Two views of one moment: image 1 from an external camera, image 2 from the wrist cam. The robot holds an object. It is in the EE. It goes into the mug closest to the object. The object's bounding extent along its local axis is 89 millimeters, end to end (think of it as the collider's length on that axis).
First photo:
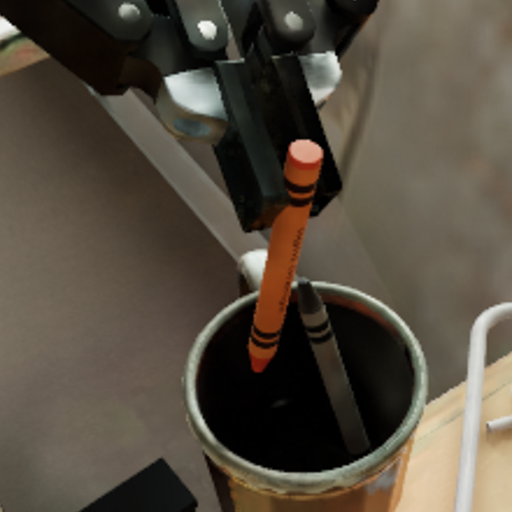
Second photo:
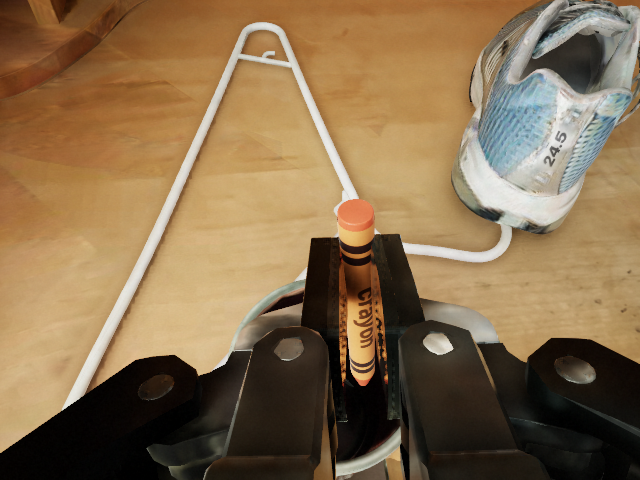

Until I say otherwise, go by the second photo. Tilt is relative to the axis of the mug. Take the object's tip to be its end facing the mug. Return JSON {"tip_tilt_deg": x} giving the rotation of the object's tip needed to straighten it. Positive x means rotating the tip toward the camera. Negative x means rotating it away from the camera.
{"tip_tilt_deg": -2}
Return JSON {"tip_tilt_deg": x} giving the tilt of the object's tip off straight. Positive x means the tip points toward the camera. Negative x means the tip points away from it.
{"tip_tilt_deg": 2}
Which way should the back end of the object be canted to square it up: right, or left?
It should be canted right.
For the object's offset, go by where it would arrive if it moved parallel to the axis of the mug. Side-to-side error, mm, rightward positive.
14.1 mm
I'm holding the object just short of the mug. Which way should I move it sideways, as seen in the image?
Left.
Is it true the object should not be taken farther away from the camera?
No
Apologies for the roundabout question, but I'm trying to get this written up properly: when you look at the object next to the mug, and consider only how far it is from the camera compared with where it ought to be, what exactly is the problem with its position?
It's too close to the camera
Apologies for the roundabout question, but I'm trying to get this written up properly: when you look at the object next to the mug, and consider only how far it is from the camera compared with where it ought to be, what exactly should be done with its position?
Move it farther from the camera
